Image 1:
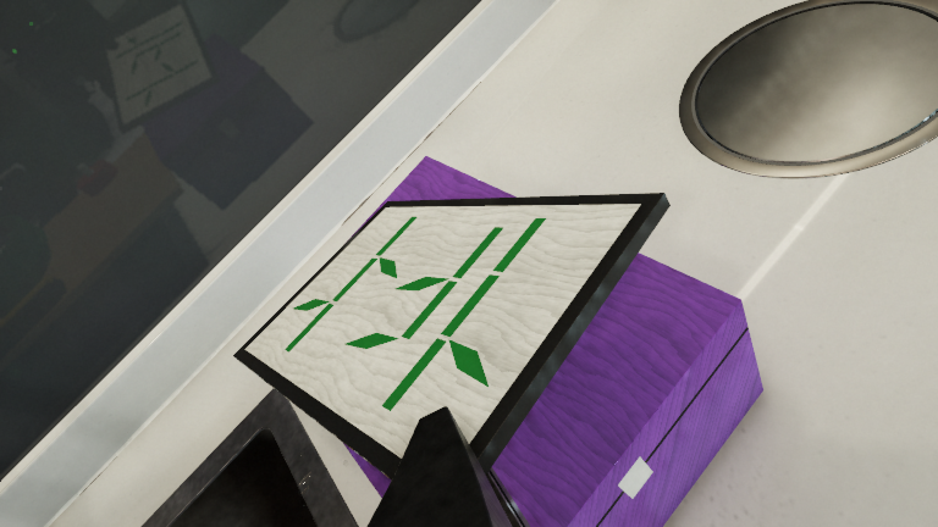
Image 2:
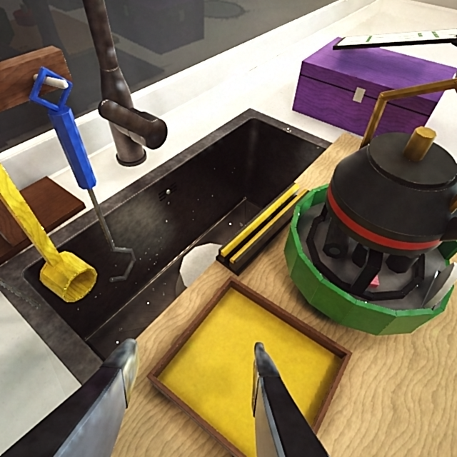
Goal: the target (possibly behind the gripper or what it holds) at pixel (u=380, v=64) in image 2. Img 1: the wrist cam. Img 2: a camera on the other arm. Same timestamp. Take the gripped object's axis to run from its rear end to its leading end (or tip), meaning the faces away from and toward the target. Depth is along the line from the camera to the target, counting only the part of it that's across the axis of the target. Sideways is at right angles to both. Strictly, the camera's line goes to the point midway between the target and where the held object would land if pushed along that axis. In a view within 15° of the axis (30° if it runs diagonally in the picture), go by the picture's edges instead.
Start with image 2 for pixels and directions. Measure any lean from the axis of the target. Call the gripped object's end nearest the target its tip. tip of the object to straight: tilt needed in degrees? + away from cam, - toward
+9.7°
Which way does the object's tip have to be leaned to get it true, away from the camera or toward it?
Away
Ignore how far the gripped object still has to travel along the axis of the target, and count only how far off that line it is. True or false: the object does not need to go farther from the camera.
False
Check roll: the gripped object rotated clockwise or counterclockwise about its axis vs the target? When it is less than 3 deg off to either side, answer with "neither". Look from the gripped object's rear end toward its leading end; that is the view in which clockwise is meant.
Counterclockwise
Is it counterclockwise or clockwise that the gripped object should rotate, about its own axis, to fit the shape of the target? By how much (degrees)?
Clockwise, 12.5 deg
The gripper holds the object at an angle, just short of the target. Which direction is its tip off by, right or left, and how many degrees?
Right, 13.3 degrees
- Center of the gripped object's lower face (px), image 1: (410, 300)
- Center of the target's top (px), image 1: (444, 318)
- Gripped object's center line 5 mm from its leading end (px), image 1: (403, 293)
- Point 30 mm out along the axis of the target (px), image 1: (412, 289)
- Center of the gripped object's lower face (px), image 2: (400, 41)
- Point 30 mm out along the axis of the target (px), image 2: (387, 45)
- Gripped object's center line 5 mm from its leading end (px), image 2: (400, 37)
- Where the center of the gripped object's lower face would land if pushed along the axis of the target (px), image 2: (388, 67)
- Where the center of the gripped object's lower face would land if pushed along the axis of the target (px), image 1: (456, 342)
